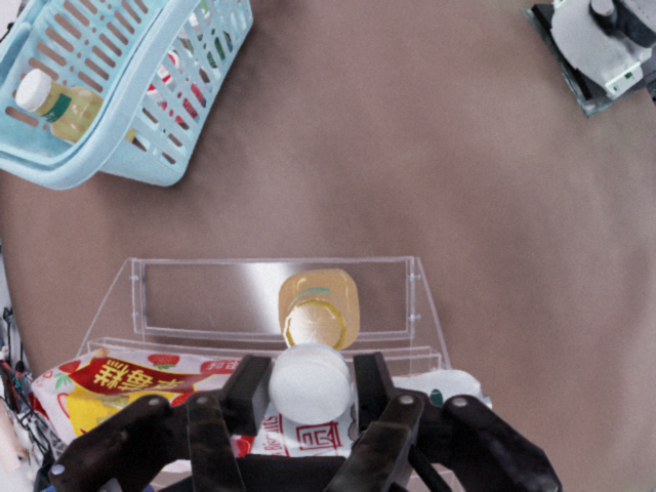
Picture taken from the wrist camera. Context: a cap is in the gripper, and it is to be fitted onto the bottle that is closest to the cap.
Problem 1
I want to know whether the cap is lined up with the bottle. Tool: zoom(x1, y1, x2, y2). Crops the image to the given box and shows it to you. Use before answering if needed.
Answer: zoom(250, 270, 470, 490)
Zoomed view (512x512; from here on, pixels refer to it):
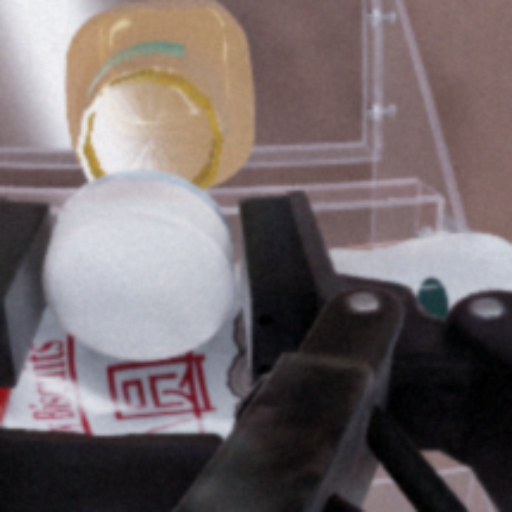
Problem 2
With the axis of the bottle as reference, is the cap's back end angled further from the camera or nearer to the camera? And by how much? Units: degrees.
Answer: 12° further
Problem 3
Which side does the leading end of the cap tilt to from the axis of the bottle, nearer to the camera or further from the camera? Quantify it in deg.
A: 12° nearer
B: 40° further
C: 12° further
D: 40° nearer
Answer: A
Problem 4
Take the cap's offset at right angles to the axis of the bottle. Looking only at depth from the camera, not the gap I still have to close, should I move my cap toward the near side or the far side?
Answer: Toward the near side.
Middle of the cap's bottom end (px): (142, 247)
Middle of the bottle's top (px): (149, 146)
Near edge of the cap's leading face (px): (158, 170)
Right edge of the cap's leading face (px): (231, 262)
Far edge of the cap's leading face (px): (128, 316)
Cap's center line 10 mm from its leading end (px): (139, 273)
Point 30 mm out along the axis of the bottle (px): (141, 181)
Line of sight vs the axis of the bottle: 13°
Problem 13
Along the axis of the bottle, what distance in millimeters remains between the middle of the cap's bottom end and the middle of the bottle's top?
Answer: Unclear when looking along the axis: probably 7 to 26 mm. A look from the side would settle it.
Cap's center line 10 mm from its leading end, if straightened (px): (139, 264)
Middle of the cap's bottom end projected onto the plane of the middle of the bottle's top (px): (145, 229)
